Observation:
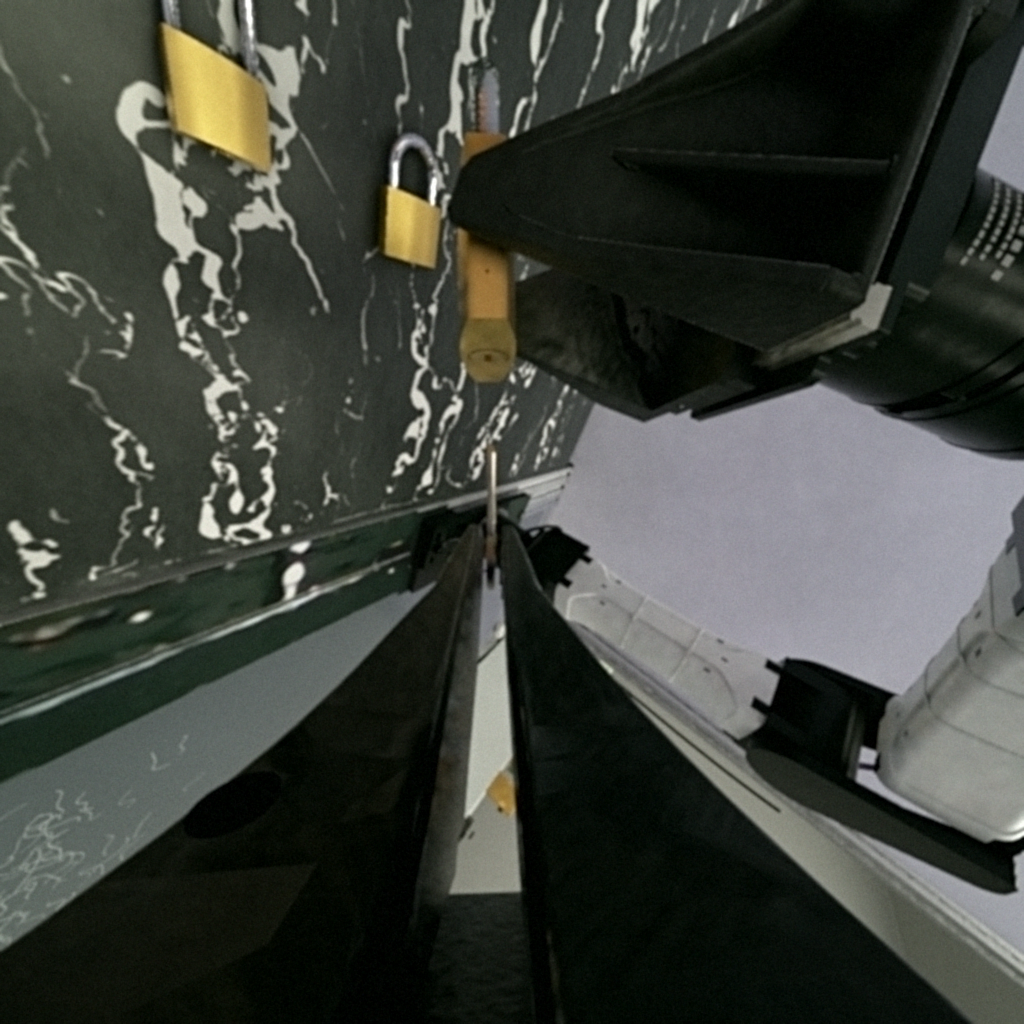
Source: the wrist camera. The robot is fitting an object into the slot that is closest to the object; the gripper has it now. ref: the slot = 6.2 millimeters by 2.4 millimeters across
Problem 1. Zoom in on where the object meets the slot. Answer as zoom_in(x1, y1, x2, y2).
zoom_in(360, 300, 700, 640)
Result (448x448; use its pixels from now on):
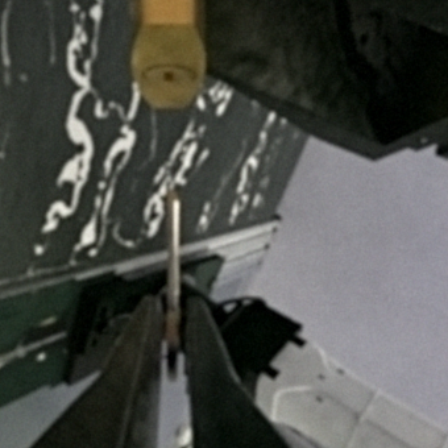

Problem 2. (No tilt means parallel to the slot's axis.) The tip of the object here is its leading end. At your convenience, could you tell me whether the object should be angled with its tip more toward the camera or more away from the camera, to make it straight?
Away

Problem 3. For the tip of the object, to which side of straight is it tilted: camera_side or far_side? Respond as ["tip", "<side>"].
["tip", "camera_side"]

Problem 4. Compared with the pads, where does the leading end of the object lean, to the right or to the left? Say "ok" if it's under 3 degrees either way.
ok

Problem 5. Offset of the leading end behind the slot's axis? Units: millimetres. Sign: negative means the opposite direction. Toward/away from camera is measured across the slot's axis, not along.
-6.7

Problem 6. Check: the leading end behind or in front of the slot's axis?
in front
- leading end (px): (172, 192)
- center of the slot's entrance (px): (168, 76)
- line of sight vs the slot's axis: 71 degrees
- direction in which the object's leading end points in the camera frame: [0.01, -0.99, -0.16]
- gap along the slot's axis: 26.1 mm
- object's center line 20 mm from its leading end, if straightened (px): (173, 286)
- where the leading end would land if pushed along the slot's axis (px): (170, 65)
